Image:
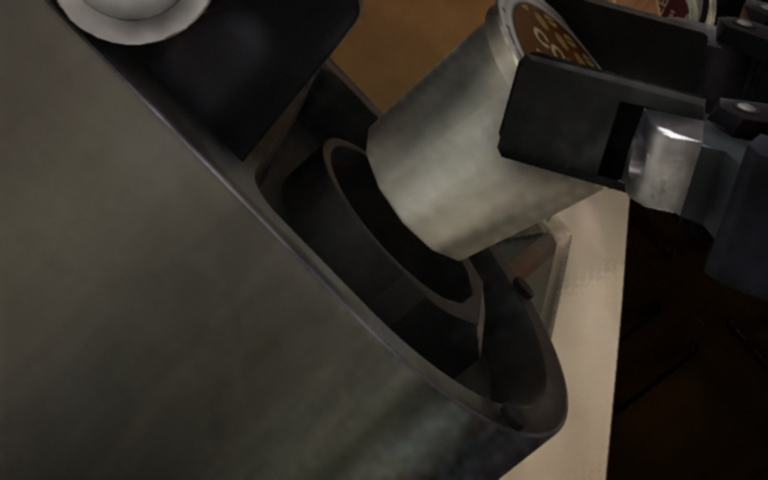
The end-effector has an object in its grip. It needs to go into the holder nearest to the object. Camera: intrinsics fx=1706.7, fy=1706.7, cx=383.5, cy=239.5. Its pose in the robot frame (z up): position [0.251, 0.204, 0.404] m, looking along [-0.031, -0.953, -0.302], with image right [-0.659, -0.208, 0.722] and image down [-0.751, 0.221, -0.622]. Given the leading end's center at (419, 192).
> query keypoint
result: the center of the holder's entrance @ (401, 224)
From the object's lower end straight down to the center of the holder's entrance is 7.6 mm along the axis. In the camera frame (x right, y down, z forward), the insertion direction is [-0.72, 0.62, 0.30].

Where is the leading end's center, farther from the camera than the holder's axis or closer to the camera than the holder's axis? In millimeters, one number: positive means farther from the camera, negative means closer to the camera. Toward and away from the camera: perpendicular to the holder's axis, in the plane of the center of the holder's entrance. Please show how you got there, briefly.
Leading end at (419, 192), holder at (401, 224)
Gap along the axis ≈ 7.6 mm
Pushed straight in, it lands at (395, 213)
Its miss has a component of 2.2 px farther from the camera
Scale that way ≈ 1.28 px/mm
Offset = 2.2 / 1.28 = 1.7 mm
Answer: 1.7
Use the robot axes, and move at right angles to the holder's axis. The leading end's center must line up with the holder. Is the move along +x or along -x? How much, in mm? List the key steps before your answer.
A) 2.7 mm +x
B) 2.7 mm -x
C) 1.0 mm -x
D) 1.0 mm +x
Move down in the image ≈ 2.8 mm, along [-1.00, 0.03, 0.00]
Move farther from the camera ≈ -1.7 mm, along [-0.03, -1.00, 0.00]
x: 2.8 × -1.0 + -1.7 × -0.03 = -2.7 mm
Answer: B
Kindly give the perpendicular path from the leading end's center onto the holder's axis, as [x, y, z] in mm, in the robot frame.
[-2.7, 1.8, 0.0]
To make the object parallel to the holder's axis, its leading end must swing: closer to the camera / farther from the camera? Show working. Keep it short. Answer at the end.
Leading end at (419, 192)
20 mm back along its center line: (487, 144)
If it were straight, that would be at (485, 135)
The difference has a component of 2.6 px closer to the camera
At about 1.01 px/mm, that's 2.6 / 1.01 = 2.6 mm
Its back end leans asin(2.6 / 20) = 7° that way, so its leading end points farther from the camera
Answer: closer
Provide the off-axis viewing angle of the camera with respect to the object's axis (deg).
67
